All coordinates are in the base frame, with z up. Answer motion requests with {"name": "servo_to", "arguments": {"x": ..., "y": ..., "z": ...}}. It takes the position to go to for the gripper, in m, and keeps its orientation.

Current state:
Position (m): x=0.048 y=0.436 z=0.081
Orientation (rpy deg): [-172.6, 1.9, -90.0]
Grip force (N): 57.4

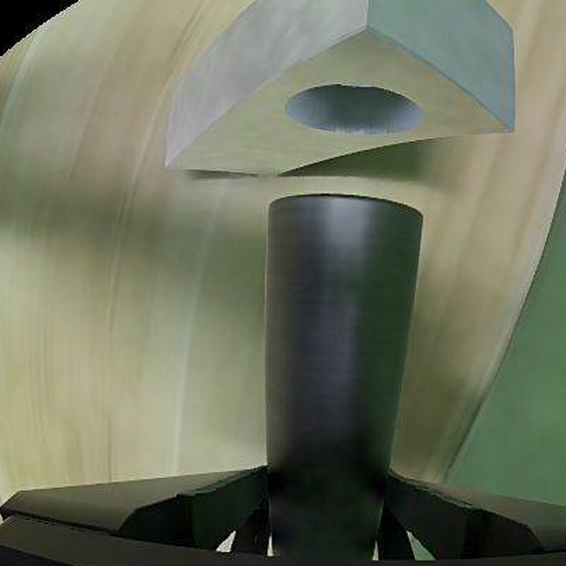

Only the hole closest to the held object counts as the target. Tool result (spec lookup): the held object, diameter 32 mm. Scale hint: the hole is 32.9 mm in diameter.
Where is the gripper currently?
x=0.048 y=0.436 z=0.081

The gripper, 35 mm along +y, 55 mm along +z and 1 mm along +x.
{"name": "servo_to", "arguments": {"x": 0.049, "y": 0.471, "z": 0.136}}

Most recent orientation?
[-172.6, 1.9, -90.0]
